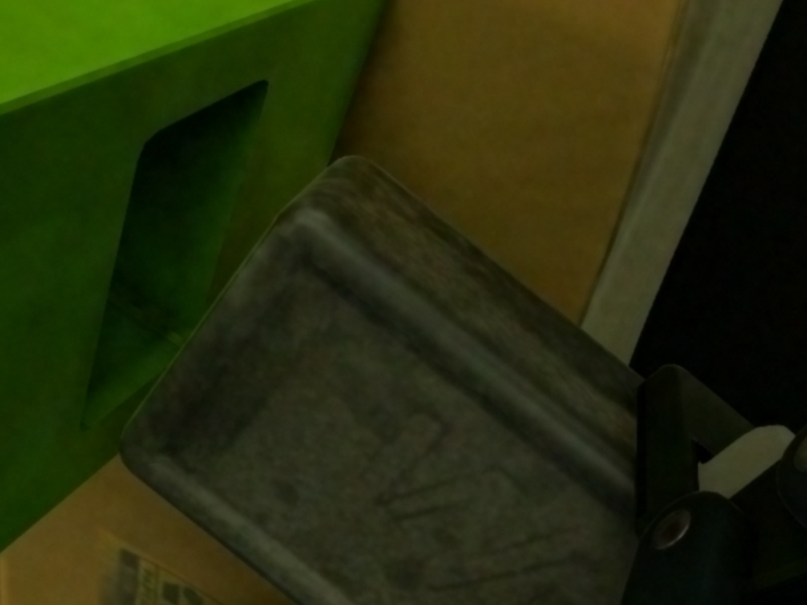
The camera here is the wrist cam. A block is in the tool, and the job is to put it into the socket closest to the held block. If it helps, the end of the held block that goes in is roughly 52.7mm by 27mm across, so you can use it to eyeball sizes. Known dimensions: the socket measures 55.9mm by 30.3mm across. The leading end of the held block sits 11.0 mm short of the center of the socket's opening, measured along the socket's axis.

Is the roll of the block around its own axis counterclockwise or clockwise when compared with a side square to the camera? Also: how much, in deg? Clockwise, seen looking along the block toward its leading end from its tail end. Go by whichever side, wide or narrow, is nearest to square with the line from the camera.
Counterclockwise, 31 degrees

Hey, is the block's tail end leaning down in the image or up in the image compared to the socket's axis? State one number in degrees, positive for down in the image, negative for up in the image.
6

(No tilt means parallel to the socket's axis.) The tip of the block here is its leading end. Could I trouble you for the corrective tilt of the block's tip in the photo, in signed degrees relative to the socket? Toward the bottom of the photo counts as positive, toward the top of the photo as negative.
+6°

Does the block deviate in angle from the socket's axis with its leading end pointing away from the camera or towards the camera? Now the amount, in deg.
Towards, 16 degrees

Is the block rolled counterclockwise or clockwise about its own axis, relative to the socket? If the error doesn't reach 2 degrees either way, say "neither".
Clockwise

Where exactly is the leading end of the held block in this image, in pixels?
x=225, y=292

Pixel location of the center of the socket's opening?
x=171, y=261

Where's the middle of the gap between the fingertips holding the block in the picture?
x=569, y=520

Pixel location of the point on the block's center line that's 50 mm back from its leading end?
x=493, y=506

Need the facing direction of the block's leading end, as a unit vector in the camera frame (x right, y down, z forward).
[-0.78, -0.63, -0.02]

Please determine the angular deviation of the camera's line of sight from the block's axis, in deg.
87 degrees

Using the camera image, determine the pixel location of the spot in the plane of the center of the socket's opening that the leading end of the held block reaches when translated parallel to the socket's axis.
x=165, y=254
